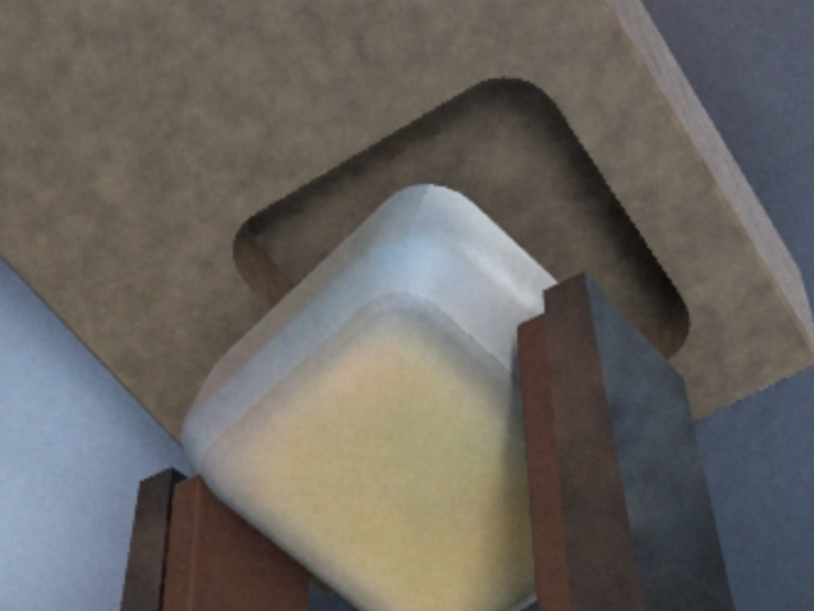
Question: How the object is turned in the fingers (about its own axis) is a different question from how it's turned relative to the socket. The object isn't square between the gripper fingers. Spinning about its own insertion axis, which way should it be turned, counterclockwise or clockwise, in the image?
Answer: clockwise
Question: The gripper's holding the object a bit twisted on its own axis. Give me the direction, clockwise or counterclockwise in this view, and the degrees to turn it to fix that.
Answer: Clockwise, 14°
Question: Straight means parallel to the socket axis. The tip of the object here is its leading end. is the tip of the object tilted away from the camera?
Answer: yes
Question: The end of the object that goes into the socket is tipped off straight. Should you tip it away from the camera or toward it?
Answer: toward
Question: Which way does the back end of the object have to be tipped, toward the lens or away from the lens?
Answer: Away from the lens
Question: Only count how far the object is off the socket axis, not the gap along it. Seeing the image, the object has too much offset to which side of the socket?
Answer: The left
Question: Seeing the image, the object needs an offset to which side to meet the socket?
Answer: The right
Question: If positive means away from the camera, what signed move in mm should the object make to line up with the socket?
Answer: -1.9 mm
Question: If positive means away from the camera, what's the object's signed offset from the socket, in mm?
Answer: +1.9 mm
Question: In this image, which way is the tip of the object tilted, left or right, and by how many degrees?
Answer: Right, 8 degrees
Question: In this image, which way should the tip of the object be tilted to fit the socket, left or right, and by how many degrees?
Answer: Left, 8 degrees
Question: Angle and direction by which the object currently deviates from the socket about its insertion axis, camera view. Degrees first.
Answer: 14° counterclockwise
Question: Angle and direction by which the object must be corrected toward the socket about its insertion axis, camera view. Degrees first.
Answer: 14° clockwise
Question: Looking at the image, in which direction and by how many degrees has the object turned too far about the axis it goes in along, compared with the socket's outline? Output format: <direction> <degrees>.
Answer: counterclockwise 14
